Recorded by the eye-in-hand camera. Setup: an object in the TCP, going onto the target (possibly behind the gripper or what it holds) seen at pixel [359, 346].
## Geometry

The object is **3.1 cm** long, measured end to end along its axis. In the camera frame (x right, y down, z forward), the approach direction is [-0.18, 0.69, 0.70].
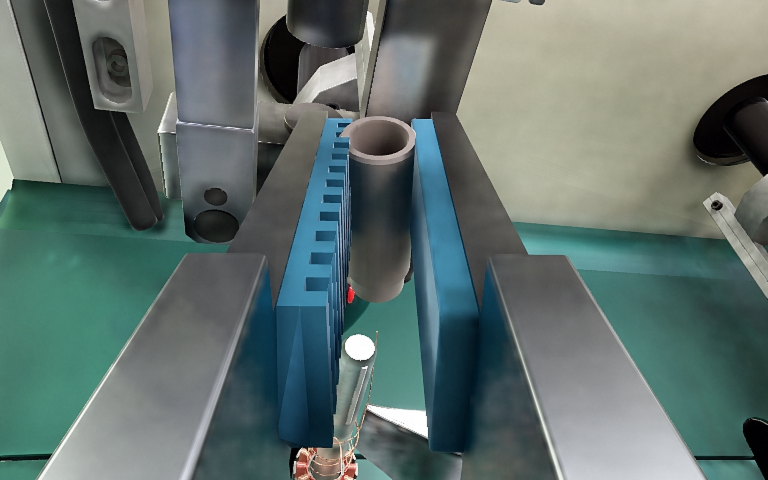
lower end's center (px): (377, 282)
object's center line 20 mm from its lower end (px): (378, 195)
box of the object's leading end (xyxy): [350, 262, 404, 303]
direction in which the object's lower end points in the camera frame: [-0.01, 0.70, 0.71]
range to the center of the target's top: 11.6 cm
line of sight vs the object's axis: 40 deg
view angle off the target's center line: 35 deg
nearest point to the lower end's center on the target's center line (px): (377, 280)
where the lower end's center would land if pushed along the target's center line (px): (359, 347)
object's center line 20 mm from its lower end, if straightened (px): (400, 196)
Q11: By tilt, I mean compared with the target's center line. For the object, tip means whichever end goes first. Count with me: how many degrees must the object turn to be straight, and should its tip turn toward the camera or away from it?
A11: 2 degrees, toward the camera.
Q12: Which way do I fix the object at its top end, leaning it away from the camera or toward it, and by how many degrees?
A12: Away from the camera, 2°
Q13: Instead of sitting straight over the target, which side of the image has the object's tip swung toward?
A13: Right
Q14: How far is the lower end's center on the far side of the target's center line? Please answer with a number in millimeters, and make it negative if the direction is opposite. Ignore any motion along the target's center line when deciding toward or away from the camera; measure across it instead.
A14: -0.3
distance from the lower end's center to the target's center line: 0.3 mm
